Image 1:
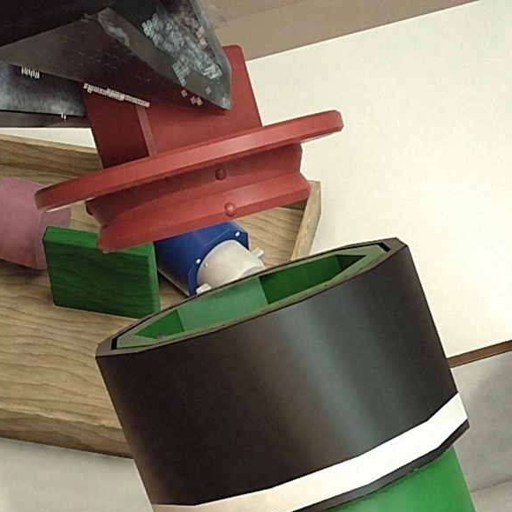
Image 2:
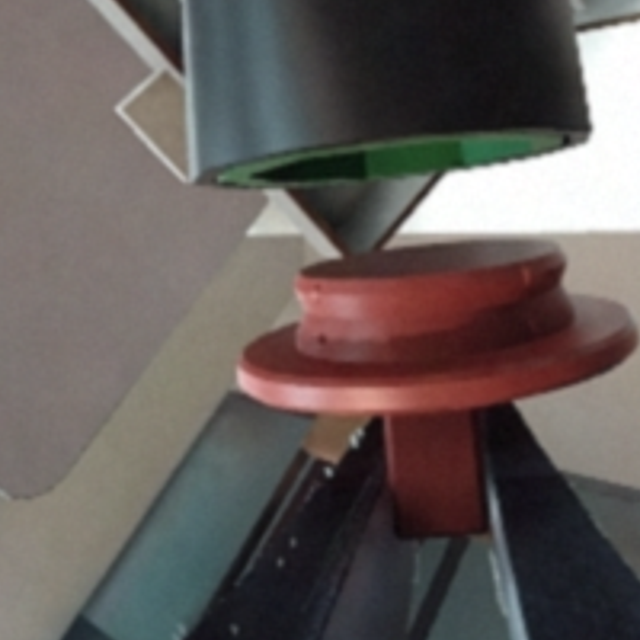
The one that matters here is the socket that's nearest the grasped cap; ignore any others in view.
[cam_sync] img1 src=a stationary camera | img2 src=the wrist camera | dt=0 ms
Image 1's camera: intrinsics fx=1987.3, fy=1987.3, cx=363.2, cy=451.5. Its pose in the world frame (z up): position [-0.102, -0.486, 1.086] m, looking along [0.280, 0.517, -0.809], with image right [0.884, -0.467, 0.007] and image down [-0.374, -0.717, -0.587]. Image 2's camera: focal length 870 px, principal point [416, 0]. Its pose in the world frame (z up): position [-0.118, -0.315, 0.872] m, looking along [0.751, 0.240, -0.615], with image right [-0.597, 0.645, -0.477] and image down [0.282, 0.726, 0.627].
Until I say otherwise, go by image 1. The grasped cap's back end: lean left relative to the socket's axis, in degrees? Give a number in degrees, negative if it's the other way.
-4
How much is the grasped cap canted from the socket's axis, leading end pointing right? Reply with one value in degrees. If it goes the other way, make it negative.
-4
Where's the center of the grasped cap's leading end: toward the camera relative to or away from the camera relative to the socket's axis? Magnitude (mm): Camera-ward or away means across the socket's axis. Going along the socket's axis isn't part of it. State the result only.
Away, 2.2 mm
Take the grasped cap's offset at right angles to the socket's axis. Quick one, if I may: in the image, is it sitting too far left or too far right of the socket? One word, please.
left
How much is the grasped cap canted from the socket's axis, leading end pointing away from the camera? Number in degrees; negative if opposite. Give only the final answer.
-4
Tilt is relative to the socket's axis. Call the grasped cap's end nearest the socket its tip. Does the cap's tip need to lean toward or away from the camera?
It needs to lean away from the camera.
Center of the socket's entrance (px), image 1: [250, 294]
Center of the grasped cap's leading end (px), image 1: [207, 225]
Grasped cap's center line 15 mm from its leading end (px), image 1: [185, 145]
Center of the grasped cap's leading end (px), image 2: [429, 257]
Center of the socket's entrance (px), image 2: [394, 163]
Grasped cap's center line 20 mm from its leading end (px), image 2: [443, 398]
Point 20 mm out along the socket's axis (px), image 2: [408, 299]
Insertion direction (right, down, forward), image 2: [-0.11, -0.95, 0.28]
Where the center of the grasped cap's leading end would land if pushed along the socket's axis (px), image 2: [418, 160]
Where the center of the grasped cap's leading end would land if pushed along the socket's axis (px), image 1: [234, 298]
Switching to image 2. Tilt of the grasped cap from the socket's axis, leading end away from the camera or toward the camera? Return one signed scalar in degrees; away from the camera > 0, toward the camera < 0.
-6
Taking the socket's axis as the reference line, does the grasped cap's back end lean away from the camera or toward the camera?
Away
